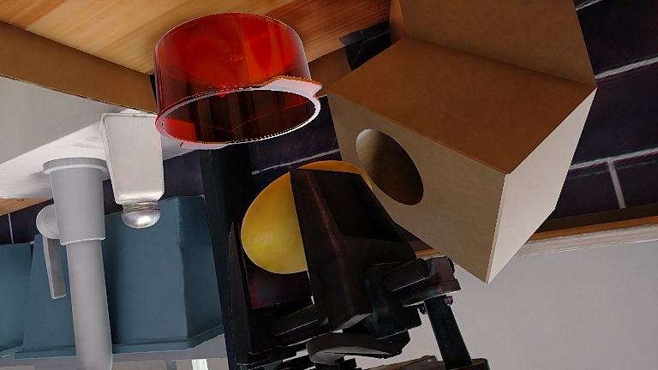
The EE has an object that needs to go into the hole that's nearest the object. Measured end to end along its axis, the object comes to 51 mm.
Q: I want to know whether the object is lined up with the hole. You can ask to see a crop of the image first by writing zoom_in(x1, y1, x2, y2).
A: zoom_in(220, 10, 540, 330)
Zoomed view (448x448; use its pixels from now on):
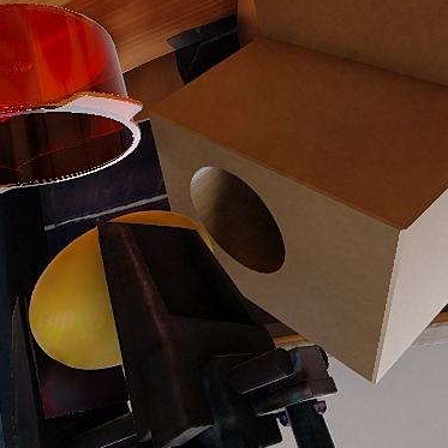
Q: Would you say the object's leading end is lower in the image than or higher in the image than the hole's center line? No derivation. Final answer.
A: higher
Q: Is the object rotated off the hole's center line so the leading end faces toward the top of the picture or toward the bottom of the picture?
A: down
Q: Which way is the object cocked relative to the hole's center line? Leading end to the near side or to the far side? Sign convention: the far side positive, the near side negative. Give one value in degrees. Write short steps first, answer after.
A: If it were straight, the object would be seen about 64° from end-on
It's seen about 68° from end-on
Its tail end leans 68 - 64 = 4° to the far side, so its leading end points to the near side
Answer: -4
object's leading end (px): (202, 235)
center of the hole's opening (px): (235, 221)
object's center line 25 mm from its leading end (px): (126, 285)
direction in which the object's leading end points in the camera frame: [0.81, -0.51, 0.29]
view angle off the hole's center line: 61°
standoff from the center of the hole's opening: 10.1 mm
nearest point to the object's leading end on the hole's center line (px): (209, 243)
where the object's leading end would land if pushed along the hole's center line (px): (228, 214)
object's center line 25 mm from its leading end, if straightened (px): (133, 291)
